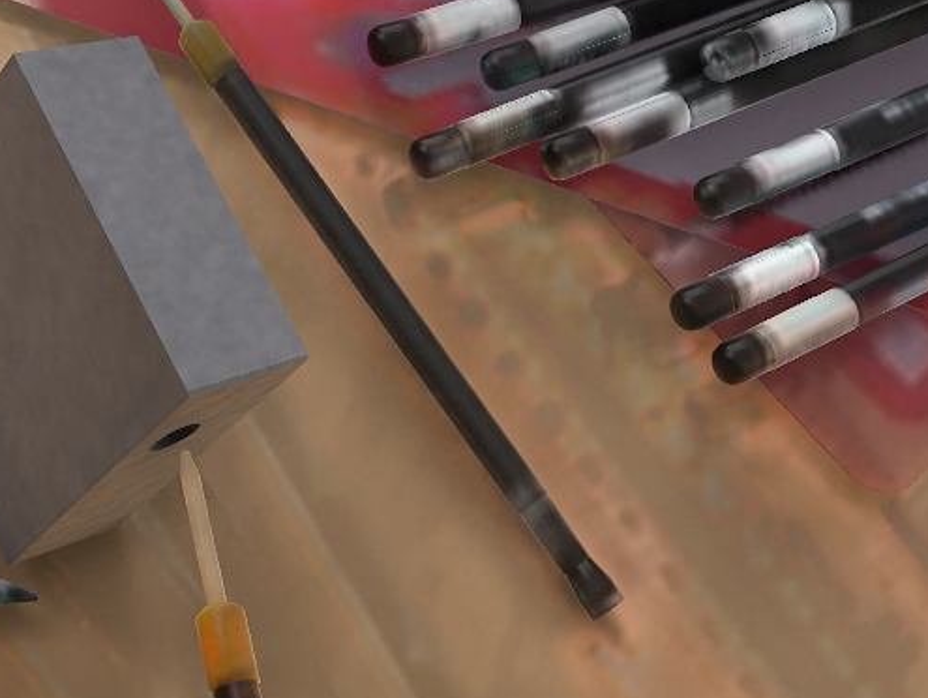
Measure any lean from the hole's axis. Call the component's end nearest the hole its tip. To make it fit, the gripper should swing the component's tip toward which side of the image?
Left
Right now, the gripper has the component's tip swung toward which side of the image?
Right
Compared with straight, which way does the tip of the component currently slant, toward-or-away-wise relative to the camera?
Away from the camera
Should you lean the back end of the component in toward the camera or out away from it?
away
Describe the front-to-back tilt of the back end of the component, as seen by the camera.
Leaning toward the camera
